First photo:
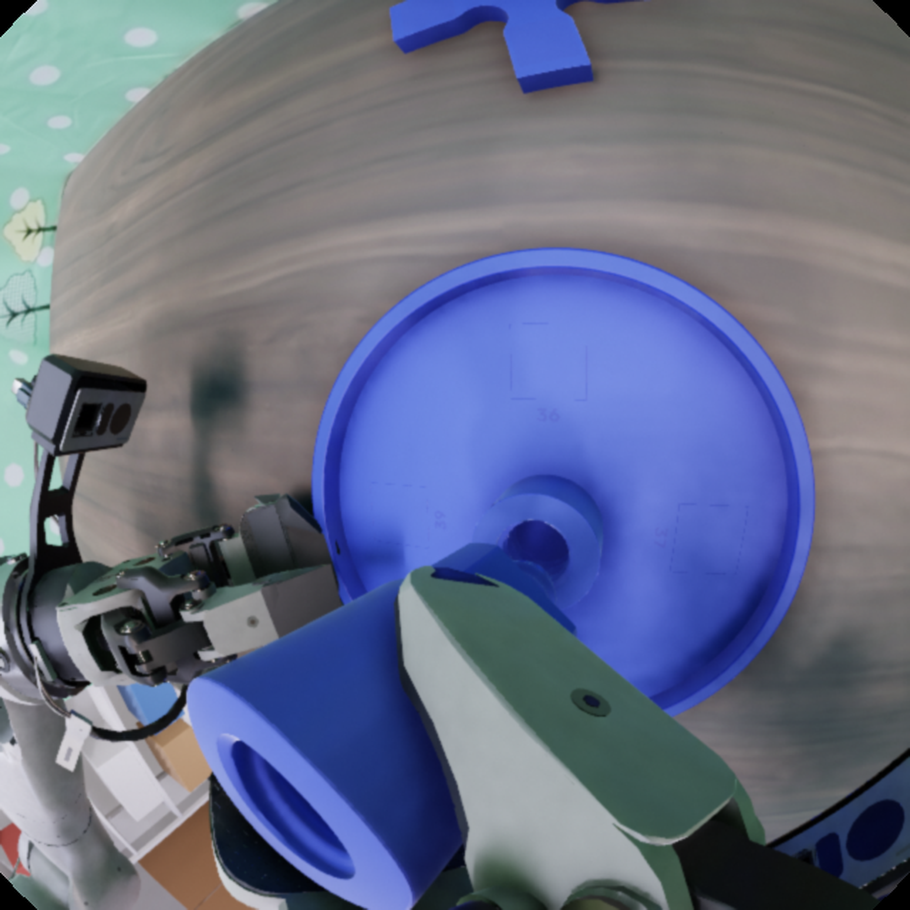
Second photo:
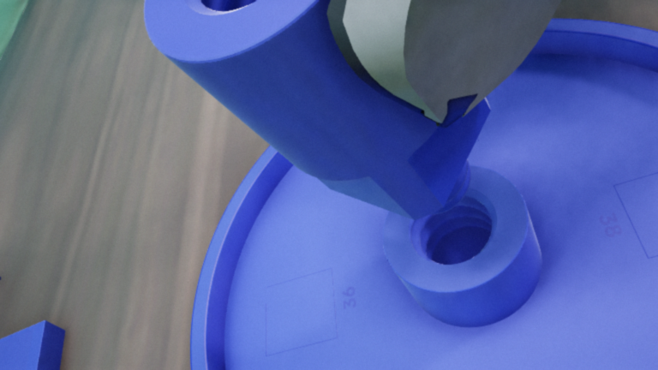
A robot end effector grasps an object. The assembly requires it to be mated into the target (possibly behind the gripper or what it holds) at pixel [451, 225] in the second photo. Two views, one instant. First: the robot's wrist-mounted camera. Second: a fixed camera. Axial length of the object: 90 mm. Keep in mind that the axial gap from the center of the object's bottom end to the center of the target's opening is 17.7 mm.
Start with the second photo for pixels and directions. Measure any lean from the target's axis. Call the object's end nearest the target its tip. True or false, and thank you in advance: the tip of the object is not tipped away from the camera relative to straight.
False
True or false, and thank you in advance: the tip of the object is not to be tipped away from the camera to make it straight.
True
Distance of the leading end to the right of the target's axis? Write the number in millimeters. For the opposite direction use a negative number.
1.5
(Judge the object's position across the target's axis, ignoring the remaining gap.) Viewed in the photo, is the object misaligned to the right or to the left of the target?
Right
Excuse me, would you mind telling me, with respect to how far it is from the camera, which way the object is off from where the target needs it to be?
Too far from the camera
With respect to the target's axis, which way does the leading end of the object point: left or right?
Right
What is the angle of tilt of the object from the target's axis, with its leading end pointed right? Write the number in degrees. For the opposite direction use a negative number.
6.3
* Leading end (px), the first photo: [525, 587]
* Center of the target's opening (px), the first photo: [532, 557]
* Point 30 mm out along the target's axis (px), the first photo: [509, 603]
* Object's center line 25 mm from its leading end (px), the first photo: [489, 625]
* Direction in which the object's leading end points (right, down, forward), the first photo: [0.49, -0.10, 0.87]
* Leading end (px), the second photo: [437, 186]
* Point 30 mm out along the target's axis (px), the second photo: [421, 166]
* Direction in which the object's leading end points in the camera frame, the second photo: [0.47, 0.42, 0.78]
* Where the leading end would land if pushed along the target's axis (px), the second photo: [454, 219]
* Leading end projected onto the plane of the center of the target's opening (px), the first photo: [537, 561]
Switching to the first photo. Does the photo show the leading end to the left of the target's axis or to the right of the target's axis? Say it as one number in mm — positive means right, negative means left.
2.0
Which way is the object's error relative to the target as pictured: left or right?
Right
